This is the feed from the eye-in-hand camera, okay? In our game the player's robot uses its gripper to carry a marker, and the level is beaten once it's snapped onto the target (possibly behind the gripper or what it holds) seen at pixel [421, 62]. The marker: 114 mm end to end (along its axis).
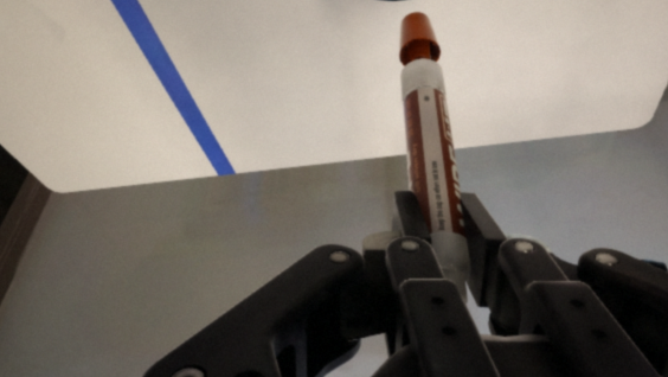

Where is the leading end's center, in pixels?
(421, 74)
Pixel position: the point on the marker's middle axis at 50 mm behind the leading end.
(432, 168)
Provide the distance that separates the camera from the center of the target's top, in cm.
22.4 cm
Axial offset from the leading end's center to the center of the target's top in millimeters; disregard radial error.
13 mm
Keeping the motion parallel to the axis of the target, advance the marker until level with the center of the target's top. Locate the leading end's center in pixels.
(418, 55)
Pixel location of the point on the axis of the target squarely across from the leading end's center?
(423, 81)
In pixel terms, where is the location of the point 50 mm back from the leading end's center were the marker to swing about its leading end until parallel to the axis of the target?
(434, 165)
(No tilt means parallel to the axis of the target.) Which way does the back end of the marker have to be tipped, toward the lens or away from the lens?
Toward the lens
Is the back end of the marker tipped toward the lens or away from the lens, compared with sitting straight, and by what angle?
Away from the lens, 2°
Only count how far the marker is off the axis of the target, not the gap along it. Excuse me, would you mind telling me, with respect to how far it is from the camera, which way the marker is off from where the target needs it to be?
Too near the camera
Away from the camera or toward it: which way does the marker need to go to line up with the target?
away
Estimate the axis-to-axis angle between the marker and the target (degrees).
2 deg
